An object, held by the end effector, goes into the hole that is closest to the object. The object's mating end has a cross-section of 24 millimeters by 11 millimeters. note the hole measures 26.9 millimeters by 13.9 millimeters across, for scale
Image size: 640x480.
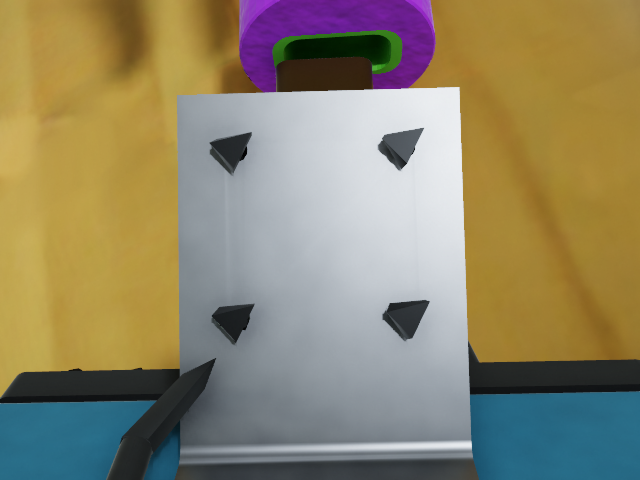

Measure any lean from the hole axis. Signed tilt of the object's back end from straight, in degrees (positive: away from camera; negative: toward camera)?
+8°

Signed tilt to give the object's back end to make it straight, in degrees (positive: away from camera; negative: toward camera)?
-8°

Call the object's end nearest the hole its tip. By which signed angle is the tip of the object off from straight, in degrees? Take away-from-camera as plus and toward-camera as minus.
-8°

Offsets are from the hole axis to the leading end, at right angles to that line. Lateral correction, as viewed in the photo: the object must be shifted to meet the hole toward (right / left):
Right

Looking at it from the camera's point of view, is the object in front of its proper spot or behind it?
behind

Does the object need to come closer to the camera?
Yes.
